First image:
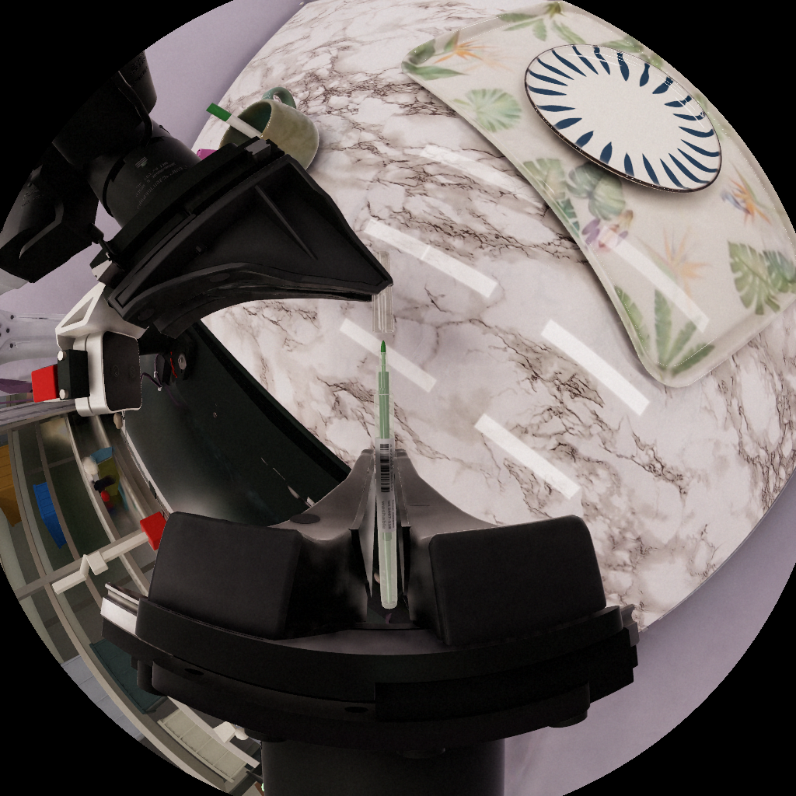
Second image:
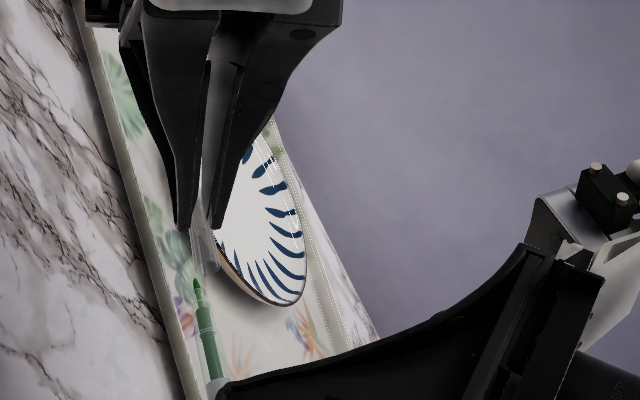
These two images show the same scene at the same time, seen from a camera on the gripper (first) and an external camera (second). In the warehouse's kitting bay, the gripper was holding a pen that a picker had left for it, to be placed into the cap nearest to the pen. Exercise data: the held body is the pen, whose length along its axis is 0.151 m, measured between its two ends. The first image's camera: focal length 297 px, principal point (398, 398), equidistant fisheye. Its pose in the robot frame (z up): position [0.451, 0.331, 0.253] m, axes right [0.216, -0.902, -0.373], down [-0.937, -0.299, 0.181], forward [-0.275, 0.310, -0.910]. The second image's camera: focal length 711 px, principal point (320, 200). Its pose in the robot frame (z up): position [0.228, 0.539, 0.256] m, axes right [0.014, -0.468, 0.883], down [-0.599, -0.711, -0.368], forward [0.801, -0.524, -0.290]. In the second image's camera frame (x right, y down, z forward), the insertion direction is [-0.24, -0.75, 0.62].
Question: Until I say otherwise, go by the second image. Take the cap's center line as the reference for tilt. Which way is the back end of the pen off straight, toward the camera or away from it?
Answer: Toward the camera, by 2°.

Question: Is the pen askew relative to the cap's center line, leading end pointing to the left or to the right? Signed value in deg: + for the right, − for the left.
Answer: -3

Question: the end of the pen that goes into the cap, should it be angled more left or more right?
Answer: right
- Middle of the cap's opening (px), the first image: (383, 331)
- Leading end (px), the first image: (383, 340)
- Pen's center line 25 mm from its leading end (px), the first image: (383, 390)
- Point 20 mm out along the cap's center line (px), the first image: (384, 372)
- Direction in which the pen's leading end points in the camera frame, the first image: [-0.02, -1.00, 0.00]
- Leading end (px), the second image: (194, 278)
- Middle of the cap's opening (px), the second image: (207, 267)
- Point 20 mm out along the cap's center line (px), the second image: (214, 309)
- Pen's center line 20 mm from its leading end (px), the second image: (203, 319)
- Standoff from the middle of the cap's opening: 3.6 mm
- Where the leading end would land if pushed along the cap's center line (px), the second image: (193, 270)
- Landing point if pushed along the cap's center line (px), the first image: (382, 333)

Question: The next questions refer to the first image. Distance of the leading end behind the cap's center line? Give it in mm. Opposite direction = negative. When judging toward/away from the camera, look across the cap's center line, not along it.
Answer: 5.6

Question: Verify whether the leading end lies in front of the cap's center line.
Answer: No

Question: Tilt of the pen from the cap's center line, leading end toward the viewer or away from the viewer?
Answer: Away

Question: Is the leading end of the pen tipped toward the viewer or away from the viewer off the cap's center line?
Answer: Away

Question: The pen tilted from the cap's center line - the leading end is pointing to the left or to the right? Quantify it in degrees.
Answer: 1° right

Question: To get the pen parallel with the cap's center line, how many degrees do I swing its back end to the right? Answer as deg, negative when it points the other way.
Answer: 1
